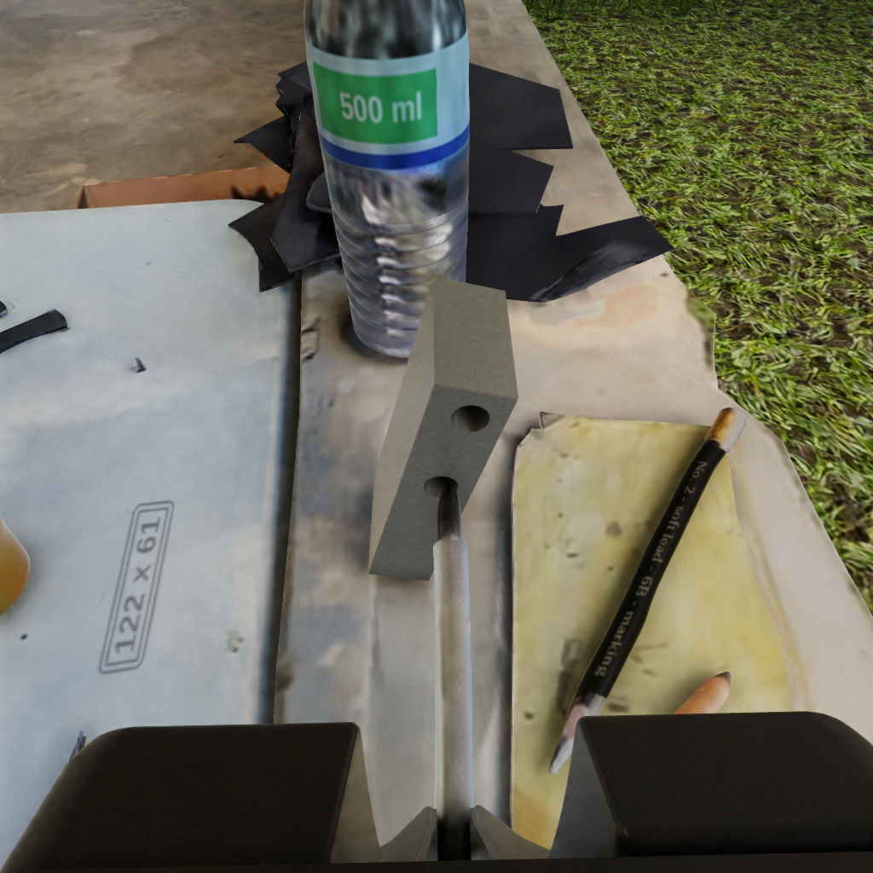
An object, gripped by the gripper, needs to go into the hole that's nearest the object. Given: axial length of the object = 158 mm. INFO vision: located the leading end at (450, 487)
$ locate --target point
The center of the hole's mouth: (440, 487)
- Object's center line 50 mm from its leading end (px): (450, 634)
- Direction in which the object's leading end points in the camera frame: [0.01, -0.71, 0.70]
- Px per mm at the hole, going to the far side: 1.9
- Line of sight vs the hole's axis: 53°
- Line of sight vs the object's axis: 50°
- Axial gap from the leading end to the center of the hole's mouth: 0.2 cm
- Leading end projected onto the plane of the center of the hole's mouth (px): (449, 482)
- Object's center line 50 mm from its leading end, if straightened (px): (454, 639)

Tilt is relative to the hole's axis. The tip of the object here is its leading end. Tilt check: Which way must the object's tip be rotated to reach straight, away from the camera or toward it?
The tip must be rotated 4° toward the camera.

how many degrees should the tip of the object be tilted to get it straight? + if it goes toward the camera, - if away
+4°

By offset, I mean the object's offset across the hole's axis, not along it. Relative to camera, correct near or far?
Far

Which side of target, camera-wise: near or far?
Near.
